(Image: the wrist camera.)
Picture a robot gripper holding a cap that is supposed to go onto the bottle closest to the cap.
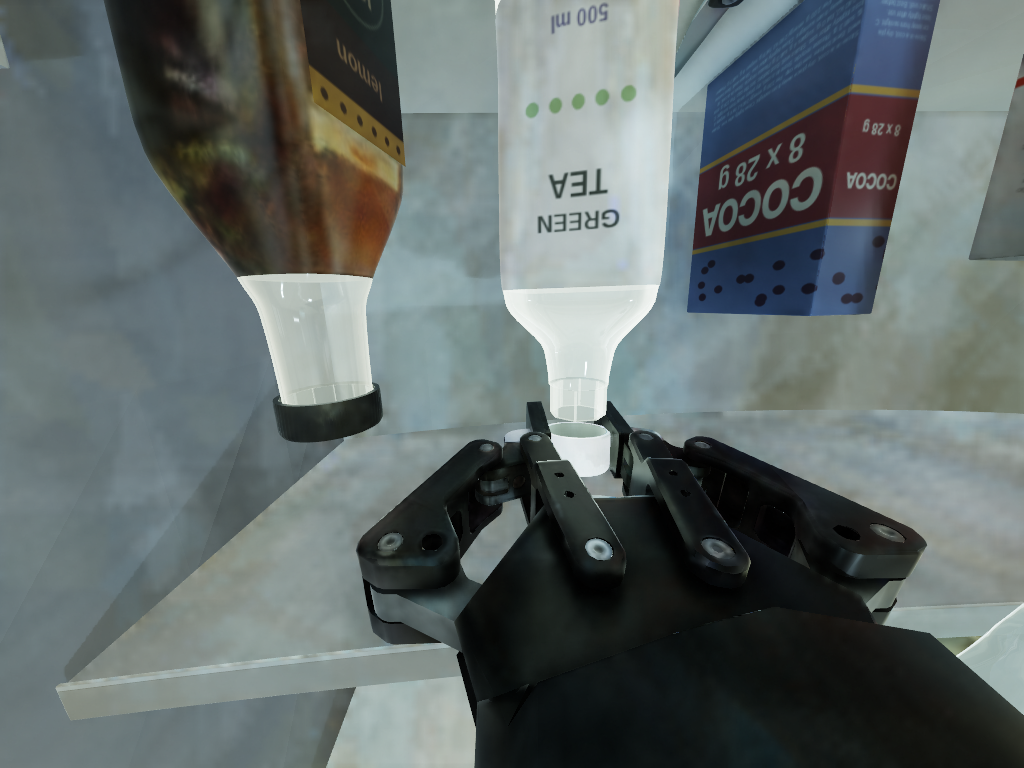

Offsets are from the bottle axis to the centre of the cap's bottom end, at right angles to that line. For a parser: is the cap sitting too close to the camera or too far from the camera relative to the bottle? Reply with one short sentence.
It is too close to the camera.

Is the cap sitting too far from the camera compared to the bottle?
No

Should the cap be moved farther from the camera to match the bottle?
Yes

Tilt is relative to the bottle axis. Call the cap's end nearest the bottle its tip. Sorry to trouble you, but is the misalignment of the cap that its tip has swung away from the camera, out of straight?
Yes

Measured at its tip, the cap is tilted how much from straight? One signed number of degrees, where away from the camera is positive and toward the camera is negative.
+7°

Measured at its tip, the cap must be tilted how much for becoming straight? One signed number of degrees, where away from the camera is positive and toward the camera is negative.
-7°
